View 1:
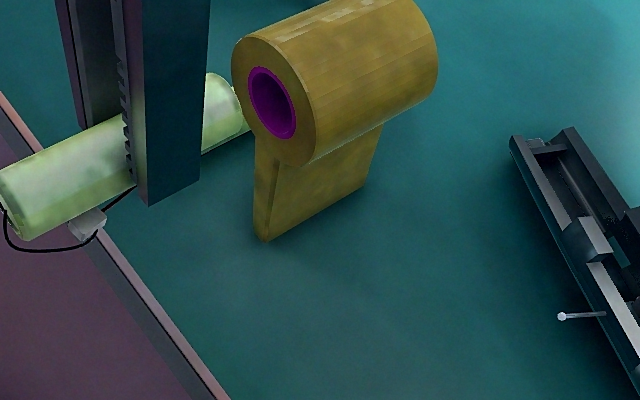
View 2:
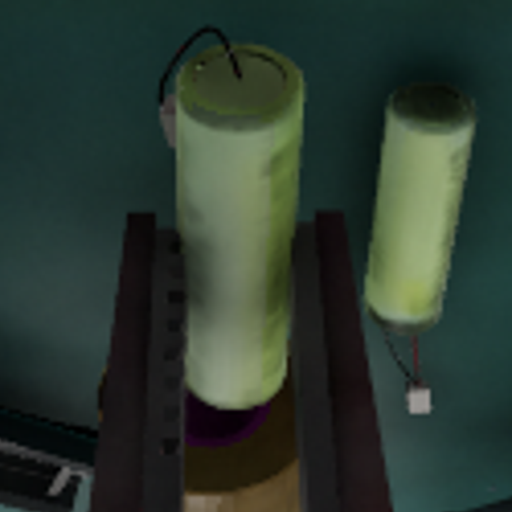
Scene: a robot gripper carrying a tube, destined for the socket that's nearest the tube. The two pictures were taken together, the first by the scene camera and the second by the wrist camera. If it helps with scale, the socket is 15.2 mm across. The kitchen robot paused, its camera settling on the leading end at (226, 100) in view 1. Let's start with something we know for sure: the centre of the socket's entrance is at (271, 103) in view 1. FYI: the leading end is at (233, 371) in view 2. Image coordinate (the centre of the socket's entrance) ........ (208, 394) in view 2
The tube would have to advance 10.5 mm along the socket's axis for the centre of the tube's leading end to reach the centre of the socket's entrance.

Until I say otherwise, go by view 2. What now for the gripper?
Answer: Move the tube 3.3 mm left and 3.6 mm to the far side. Then slide it straight in.
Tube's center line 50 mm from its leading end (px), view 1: (13, 206)
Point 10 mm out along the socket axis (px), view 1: (236, 120)
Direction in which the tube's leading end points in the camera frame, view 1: [0.76, -0.46, 0.45]
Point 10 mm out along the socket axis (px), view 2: (209, 351)
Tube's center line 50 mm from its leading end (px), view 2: (239, 90)
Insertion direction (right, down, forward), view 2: [0.02, 0.75, 0.66]
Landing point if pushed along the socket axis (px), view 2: (231, 416)
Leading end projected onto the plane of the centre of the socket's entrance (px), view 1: (264, 83)
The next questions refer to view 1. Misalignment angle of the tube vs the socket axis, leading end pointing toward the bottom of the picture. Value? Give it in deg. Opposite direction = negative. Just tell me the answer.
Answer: -1
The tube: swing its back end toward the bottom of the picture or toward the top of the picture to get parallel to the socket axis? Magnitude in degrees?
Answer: Up, 1°
